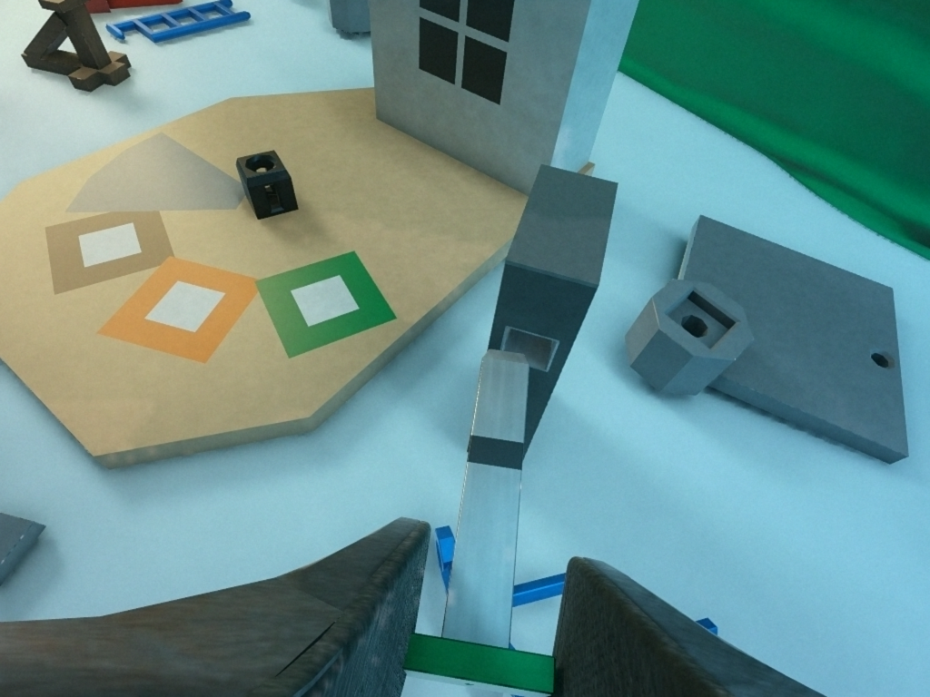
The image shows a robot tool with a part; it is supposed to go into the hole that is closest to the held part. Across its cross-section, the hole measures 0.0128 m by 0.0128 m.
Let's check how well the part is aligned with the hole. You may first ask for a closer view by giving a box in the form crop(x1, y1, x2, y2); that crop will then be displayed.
crop(320, 170, 650, 500)
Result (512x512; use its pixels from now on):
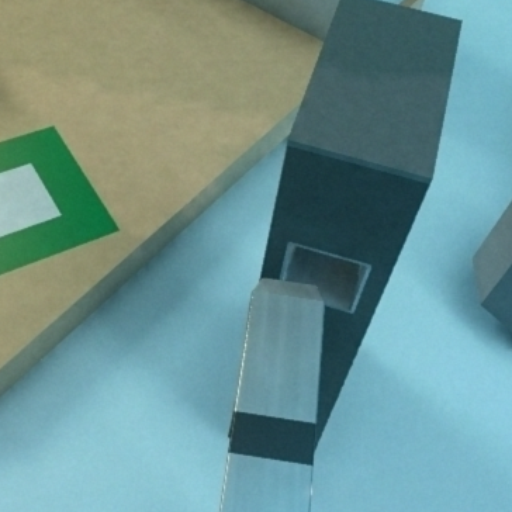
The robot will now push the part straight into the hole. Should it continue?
Not yet. Tilt the part's back end 8.9° to the left, pivoting on its leading end. Shift the part 4.8 mm to the right and 4.9 mm away from the viewer. Then push it straight in.
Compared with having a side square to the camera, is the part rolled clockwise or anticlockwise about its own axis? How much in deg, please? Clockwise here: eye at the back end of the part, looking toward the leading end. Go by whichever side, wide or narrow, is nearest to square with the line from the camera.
3.3° clockwise
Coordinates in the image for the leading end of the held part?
(286, 296)
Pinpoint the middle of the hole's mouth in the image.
(321, 278)
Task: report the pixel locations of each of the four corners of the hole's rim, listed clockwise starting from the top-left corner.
(291, 244), (367, 266), (350, 311), (280, 290)
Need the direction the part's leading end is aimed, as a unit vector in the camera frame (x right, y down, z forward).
[0.14, -0.78, 0.61]
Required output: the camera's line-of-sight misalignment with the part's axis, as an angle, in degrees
53.2
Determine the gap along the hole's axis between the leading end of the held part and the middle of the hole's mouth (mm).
9.3
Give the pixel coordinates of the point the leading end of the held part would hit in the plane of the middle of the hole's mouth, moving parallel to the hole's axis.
(299, 252)
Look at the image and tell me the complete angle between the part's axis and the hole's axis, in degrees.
9.0
